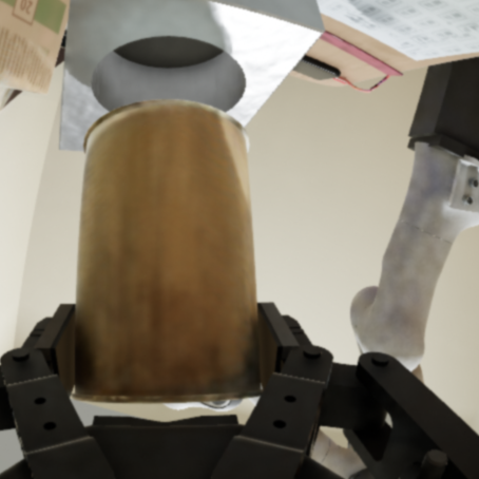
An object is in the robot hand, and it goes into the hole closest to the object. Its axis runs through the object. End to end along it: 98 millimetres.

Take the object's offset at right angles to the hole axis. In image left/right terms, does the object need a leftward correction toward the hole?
No
